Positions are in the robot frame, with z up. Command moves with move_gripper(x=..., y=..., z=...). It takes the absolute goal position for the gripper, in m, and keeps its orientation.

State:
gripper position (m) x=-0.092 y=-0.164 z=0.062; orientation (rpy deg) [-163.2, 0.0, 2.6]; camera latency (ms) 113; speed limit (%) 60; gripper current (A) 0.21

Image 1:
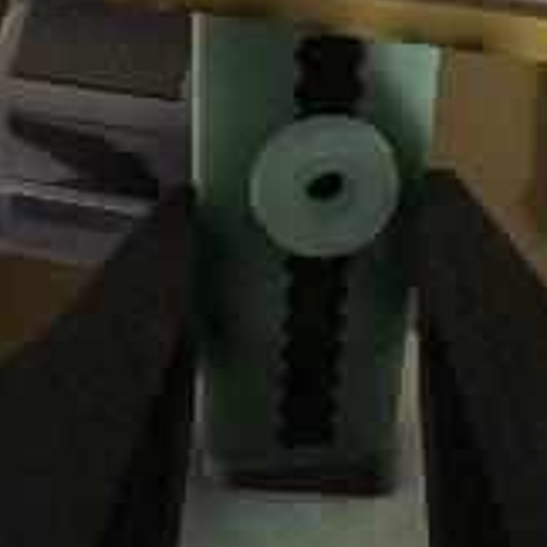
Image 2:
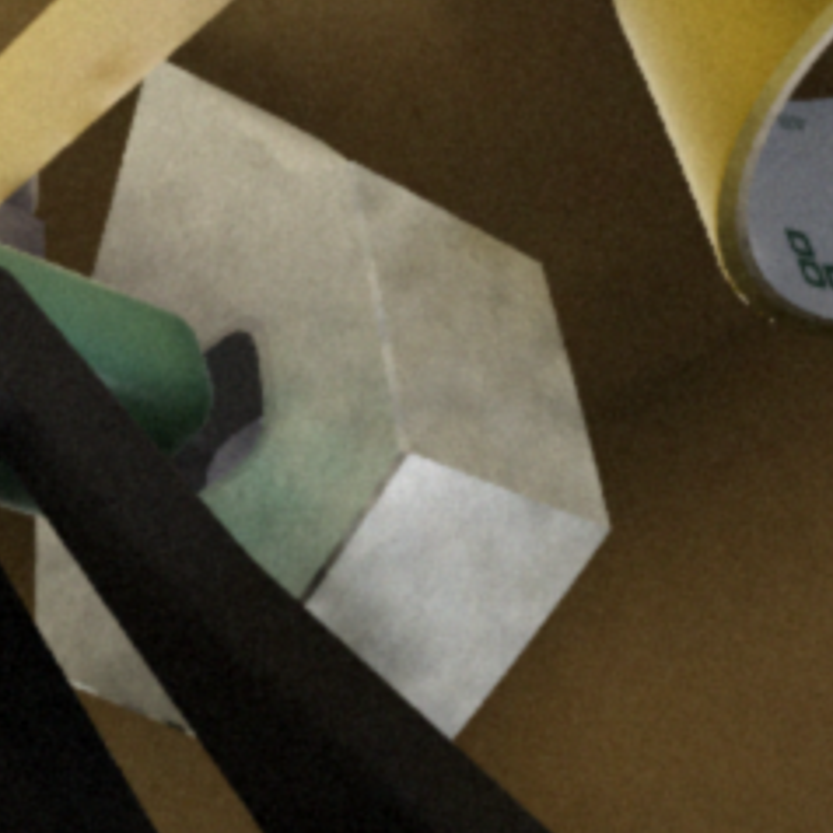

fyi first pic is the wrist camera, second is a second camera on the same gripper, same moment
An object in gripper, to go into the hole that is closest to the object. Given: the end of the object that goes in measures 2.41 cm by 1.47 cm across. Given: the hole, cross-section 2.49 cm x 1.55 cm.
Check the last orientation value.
[-163.2, 0.0, 2.6]
